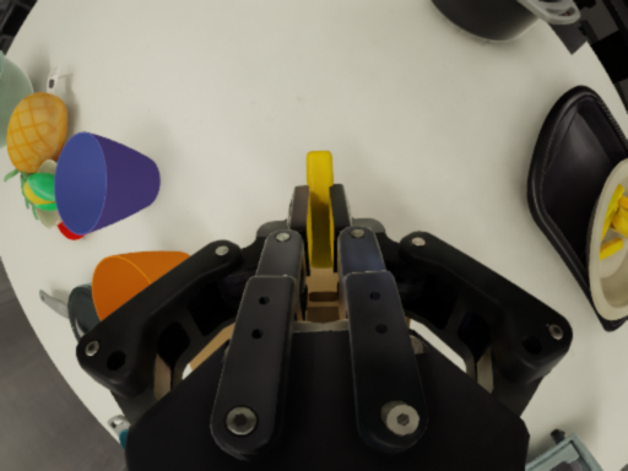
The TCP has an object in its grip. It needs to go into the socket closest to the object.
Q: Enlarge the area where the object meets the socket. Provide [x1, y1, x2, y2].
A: [230, 170, 420, 360]
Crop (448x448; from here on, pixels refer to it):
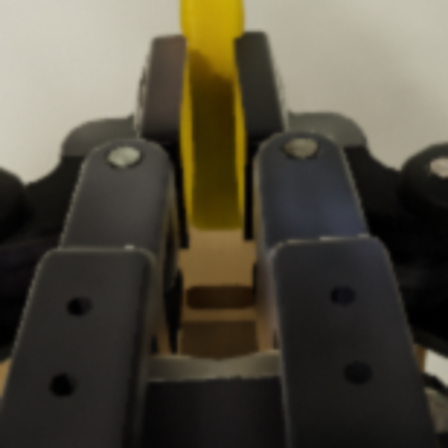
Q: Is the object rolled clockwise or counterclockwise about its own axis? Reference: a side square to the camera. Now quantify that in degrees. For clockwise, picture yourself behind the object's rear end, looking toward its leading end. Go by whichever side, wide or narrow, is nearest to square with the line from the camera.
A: clockwise, 5°
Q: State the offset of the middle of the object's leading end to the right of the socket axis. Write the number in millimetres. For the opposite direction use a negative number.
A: 0.1
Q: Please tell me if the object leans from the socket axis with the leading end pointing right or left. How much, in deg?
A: right, 1°
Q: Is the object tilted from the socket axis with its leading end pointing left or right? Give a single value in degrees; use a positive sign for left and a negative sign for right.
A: -1
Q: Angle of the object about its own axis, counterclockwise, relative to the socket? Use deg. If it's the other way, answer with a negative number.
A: -6
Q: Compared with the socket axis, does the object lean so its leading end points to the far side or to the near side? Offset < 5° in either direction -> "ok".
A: ok
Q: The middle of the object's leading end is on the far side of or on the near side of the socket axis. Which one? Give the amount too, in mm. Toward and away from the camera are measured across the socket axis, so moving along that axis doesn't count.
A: far side, 0.3 mm
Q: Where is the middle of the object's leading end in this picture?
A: (219, 225)
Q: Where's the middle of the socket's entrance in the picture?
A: (220, 296)
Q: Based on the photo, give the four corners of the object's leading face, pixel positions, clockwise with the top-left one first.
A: (195, 218), (247, 217), (246, 233), (189, 234)
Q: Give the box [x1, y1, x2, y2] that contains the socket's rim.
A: [185, 284, 256, 310]
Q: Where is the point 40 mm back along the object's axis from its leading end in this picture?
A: (212, 23)
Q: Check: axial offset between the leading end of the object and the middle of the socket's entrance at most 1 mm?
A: no
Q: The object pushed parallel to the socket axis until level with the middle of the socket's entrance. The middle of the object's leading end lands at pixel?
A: (220, 296)
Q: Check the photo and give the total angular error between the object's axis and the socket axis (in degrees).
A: 2°
